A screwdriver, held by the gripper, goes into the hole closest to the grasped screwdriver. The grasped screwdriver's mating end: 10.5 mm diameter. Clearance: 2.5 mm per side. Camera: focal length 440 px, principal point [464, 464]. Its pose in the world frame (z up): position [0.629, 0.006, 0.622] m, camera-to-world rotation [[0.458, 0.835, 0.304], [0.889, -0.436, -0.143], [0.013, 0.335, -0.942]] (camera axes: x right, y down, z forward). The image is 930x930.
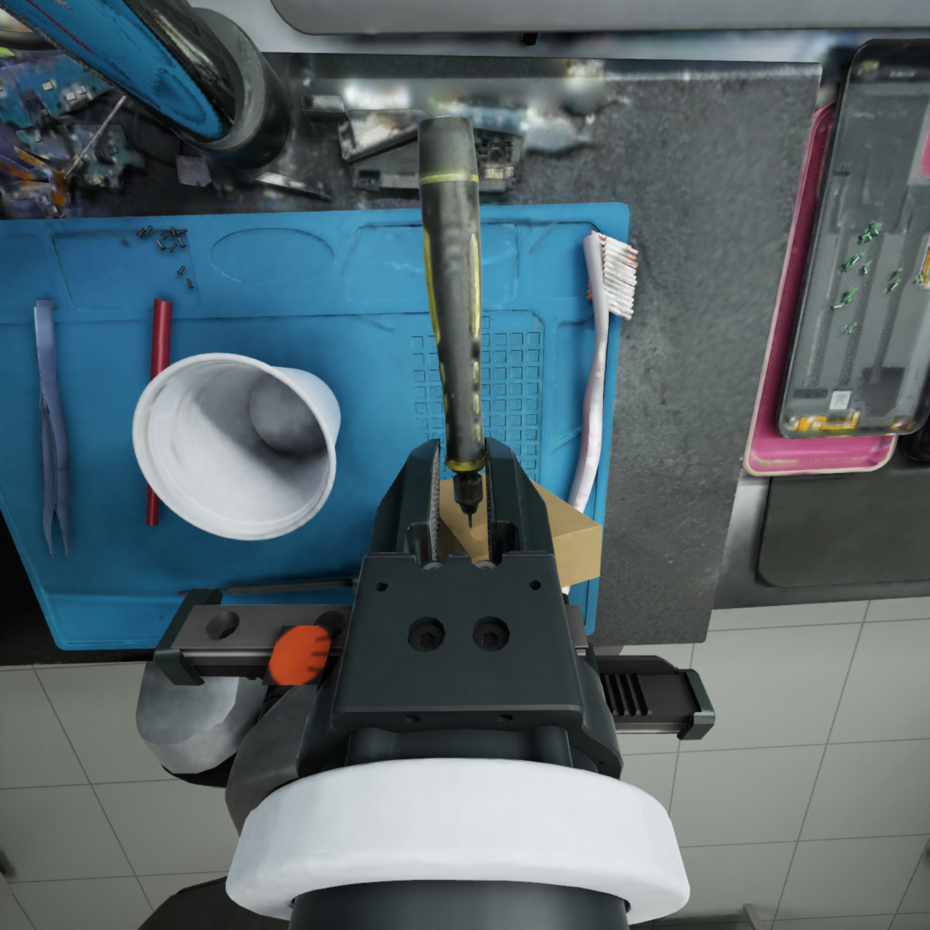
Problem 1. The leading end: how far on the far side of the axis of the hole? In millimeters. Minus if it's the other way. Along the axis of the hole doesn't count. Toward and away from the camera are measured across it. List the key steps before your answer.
Leading end at [470, 527], hole at [491, 532]
Gap along the axis ≈ 2.6 mm
Pushed straight in, it lands at [471, 533]
Its miss has a component of 0.4 px nearer to the camera
Scale that way ≈ 1.27 px/mm
Offset = 0.4 / 1.27 = 0.3 mm
So: -0.3

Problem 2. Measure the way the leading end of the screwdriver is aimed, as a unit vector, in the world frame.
[0.91, -0.40, -0.11]

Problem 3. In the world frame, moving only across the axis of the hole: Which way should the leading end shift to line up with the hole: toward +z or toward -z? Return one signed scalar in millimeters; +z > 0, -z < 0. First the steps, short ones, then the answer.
Move to the right ≈ 7.7 mm, along [0.41, 0.91, 0.02]
Move further from the camera ≈ 0.3 mm, along [0.01, 0.02, -1.00]
z: 7.7 × 0.02 + 0.3 × -1.0 = -0.1 mm
So: -0.1

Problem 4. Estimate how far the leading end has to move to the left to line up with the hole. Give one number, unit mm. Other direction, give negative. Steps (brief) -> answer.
Leading end at [470, 527], hole at [491, 532]
Gap along the axis ≈ 2.6 mm
Pushed straight in, it lands at [471, 533]
Its miss has a component of 20.2 px to the left
Scale that way ≈ 2.64 px/mm
Offset = 20.2 / 2.64 = 7.7 mm
So: -7.7

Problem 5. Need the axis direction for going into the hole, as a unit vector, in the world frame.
[0.91, -0.41, 0.00]

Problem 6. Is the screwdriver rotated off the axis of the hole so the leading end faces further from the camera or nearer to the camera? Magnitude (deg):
6° further

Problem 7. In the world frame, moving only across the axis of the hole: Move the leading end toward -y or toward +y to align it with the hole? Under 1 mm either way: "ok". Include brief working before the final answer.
Move to the right ≈ 7.7 mm, along [0.41, 0.91, 0.02]
Move further from the camera ≈ 0.3 mm, along [0.01, 0.02, -1.00]
y: 7.7 × 0.91 + 0.3 × 0.02 = 7.0 mm
So: +y

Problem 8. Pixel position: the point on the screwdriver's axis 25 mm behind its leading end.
[466, 468]

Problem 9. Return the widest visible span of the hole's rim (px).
41

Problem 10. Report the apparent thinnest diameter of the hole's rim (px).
20

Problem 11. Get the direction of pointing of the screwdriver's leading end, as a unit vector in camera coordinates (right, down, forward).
[0.06, 0.90, 0.44]

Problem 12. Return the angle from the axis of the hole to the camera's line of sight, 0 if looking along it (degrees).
62

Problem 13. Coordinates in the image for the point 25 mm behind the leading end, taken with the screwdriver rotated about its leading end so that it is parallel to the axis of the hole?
[466, 465]

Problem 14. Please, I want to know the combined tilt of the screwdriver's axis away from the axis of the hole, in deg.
6
